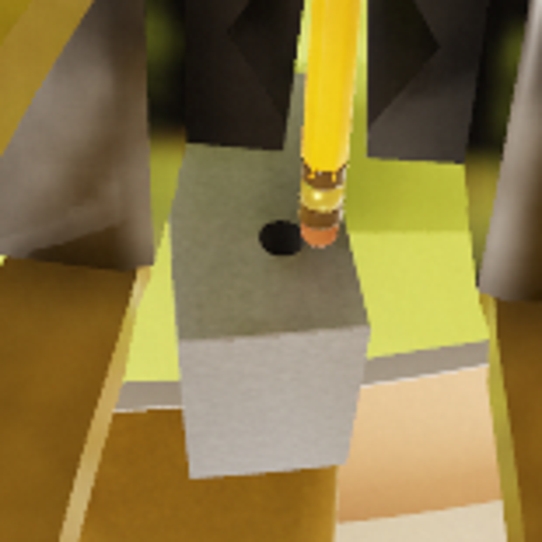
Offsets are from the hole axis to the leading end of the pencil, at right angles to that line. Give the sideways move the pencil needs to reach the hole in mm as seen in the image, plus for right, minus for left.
-6.3 mm
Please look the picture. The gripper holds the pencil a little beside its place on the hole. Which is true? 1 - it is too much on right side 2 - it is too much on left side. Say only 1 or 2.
1
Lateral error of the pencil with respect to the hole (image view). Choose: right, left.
Right
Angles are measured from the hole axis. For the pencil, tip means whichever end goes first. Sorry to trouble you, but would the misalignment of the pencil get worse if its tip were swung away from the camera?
No
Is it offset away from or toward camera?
Toward
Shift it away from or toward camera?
Away
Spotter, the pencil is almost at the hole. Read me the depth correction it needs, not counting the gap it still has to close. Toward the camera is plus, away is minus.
-2.1 mm
